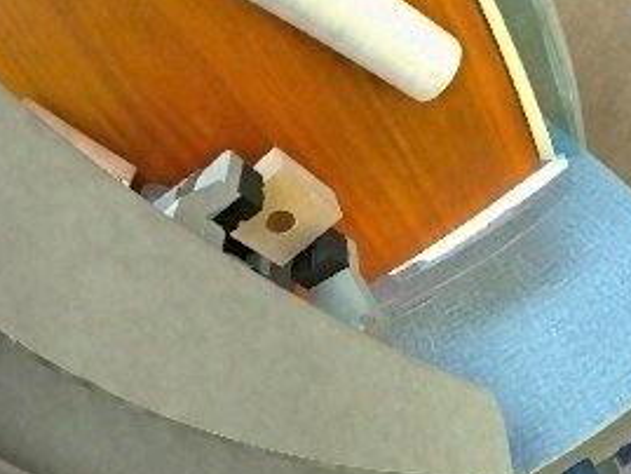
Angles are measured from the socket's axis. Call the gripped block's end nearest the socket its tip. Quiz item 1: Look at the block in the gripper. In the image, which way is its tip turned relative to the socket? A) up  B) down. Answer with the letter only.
B
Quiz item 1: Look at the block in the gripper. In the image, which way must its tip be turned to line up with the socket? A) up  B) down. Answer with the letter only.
A
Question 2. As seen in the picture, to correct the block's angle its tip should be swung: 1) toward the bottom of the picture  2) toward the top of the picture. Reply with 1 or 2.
2
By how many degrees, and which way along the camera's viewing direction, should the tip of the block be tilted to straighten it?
17° away from the camera
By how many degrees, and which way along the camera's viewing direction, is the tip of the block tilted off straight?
17° toward the camera
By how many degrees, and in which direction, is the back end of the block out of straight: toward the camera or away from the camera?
17°, away from the camera
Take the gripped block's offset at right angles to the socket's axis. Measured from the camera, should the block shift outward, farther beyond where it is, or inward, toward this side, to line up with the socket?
Outward
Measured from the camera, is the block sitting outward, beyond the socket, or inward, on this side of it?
Inward
